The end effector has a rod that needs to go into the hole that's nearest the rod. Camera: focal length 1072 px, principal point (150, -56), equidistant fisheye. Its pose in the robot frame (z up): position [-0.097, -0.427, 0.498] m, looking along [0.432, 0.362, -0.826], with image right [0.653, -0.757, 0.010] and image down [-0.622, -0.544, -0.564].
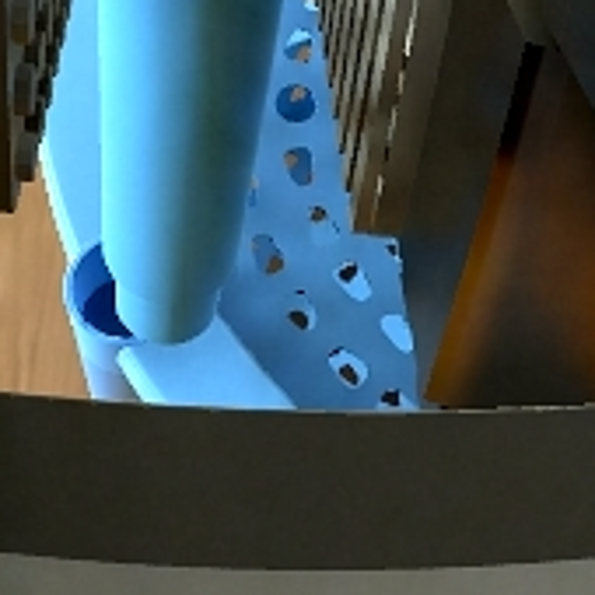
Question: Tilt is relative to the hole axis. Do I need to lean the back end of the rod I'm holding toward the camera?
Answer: Yes.
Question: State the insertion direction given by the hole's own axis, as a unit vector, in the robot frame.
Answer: [0.00, 0.00, -1.00]
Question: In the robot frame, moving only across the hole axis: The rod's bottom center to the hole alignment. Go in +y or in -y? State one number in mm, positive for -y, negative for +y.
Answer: -9.8
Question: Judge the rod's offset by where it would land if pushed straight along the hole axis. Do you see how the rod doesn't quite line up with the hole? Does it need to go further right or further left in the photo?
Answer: It needs to go further left.
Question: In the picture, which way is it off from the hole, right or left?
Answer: right
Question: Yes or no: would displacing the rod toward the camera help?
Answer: No
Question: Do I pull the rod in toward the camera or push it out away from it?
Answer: Push it out away from the camera, 6.7 mm.
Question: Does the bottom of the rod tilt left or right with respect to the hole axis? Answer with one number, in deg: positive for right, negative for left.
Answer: -1
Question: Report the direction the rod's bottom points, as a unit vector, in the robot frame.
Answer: [-0.19, -0.14, -0.97]
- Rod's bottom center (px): (166, 302)
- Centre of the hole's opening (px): (126, 286)
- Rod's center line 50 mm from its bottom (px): (181, 121)
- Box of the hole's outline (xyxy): [73, 237, 179, 337]
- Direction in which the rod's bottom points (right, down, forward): [-0.03, 0.74, 0.67]
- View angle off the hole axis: 16°
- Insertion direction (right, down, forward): [-0.01, 0.56, 0.83]
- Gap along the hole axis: 14.3 mm
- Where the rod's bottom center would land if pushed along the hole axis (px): (164, 322)
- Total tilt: 13°
